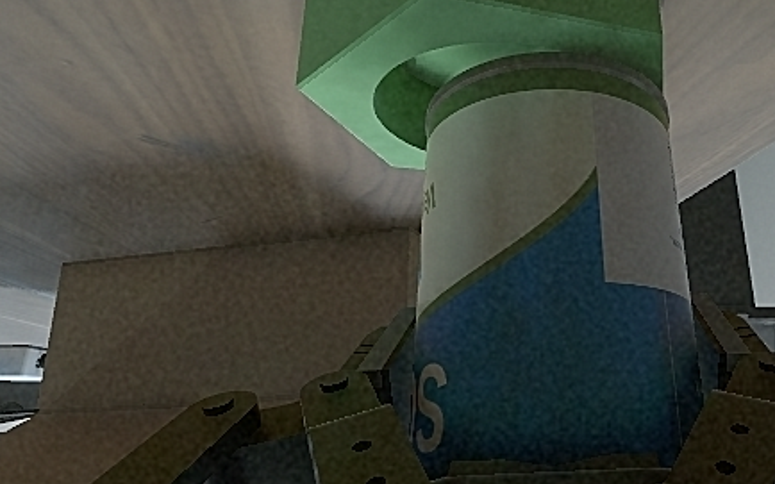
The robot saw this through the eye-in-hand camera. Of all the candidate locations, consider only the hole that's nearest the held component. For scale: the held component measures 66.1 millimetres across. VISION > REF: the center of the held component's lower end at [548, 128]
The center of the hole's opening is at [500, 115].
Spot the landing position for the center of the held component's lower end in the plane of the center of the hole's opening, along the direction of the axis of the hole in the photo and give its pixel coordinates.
[547, 116]
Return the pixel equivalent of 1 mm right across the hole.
3.6
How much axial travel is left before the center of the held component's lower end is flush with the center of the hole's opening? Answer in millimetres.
3.7 mm
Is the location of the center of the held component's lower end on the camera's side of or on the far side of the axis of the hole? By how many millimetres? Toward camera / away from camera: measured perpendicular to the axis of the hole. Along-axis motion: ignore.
Far side, 1.2 mm
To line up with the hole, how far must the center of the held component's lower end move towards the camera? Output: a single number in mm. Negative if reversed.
1.2
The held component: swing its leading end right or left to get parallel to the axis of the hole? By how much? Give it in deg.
Left, 1°
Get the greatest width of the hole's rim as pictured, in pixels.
248 px
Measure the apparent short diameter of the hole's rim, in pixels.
121 px
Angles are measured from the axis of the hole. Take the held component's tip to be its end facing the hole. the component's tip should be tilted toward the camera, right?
yes
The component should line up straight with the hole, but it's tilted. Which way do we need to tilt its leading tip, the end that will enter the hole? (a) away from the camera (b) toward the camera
b
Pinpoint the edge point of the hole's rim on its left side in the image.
[376, 116]
